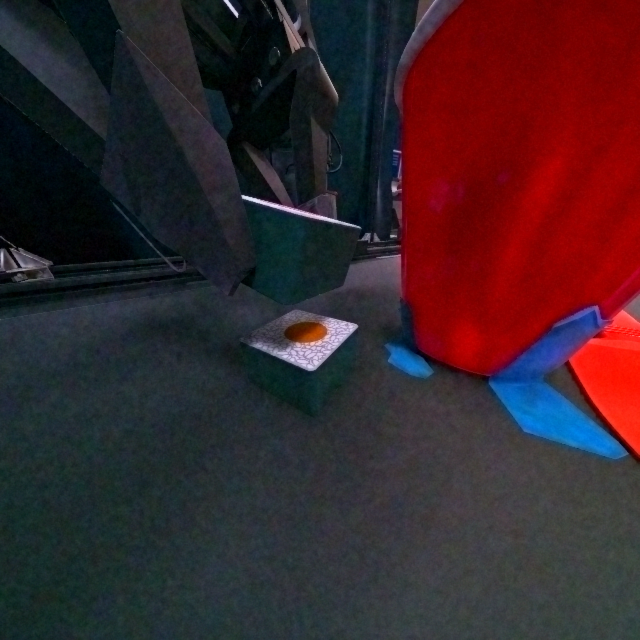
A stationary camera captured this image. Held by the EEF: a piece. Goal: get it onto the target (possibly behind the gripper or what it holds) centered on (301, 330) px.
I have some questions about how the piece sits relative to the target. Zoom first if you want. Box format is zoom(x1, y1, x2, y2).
zoom(130, 100, 460, 430)
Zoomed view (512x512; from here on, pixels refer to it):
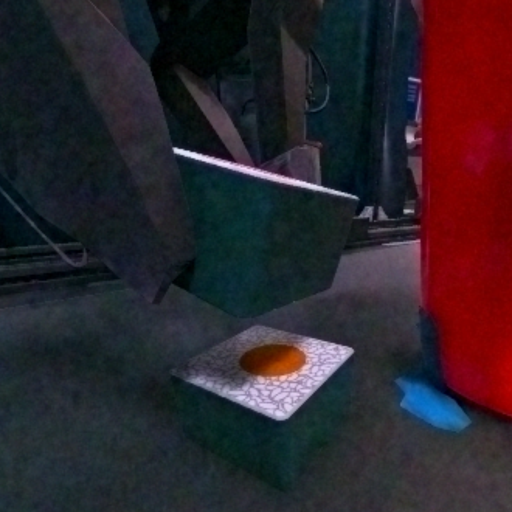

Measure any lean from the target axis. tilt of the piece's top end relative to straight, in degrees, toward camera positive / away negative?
+5.6°

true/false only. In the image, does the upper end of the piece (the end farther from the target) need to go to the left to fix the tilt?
true

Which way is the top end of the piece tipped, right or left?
It's tipped right.

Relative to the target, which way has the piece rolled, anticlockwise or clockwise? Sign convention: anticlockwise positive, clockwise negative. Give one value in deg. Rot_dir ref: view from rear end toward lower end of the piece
3.0

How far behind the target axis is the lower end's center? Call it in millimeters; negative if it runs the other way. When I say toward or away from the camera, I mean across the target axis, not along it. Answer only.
-1

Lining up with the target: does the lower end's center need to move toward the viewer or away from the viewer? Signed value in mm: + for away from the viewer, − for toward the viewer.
1

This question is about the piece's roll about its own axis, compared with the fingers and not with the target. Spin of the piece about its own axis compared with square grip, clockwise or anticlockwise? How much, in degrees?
clockwise, 1.0°

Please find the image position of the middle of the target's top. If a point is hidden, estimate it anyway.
(266, 358)

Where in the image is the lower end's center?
(232, 271)

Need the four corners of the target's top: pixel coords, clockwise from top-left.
(163, 370), (257, 323), (357, 346), (283, 421)

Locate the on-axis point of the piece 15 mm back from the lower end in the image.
(243, 201)

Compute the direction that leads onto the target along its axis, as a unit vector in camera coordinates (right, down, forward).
[0.03, 0.90, 0.43]

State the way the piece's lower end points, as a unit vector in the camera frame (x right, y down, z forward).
[-0.25, 0.85, 0.46]

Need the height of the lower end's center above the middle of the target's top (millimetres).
24 mm

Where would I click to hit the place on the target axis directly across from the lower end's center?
(259, 269)

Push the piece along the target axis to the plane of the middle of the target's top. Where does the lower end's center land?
(243, 361)

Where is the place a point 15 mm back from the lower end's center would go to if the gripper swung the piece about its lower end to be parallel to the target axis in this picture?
(224, 199)

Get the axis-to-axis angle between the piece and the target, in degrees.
16.1°
